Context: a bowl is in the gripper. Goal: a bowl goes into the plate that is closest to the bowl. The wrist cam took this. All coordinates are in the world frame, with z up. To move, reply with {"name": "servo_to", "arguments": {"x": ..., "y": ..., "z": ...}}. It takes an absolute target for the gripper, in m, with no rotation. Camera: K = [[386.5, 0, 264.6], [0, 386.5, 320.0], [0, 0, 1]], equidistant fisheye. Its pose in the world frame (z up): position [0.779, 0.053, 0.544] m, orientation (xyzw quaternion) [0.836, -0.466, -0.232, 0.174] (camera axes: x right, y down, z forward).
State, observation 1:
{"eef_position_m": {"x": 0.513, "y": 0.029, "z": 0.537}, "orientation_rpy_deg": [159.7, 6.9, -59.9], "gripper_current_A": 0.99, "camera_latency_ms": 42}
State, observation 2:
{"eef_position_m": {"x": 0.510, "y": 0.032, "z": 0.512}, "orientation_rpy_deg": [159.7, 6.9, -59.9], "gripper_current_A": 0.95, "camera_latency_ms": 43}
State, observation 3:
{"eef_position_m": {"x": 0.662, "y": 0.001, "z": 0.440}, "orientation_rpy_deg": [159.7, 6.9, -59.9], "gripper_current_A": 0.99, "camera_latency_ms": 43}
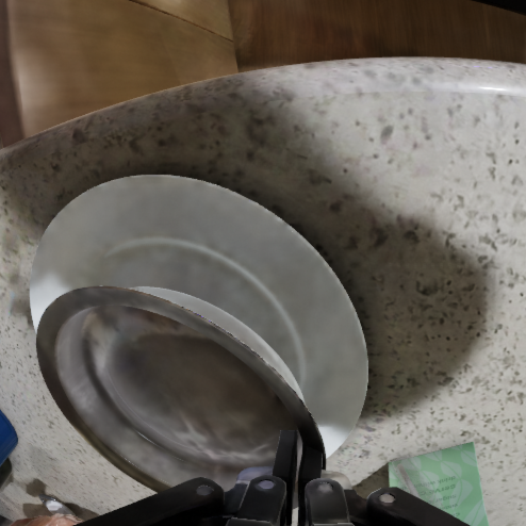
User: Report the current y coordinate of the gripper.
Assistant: 0.001 m
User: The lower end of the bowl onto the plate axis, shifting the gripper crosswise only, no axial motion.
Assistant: {"name": "servo_to", "arguments": {"x": 0.634, "y": 0.019, "z": 0.440}}
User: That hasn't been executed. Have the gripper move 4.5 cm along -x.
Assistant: {"name": "servo_to", "arguments": {"x": 0.617, "y": 0.001, "z": 0.440}}
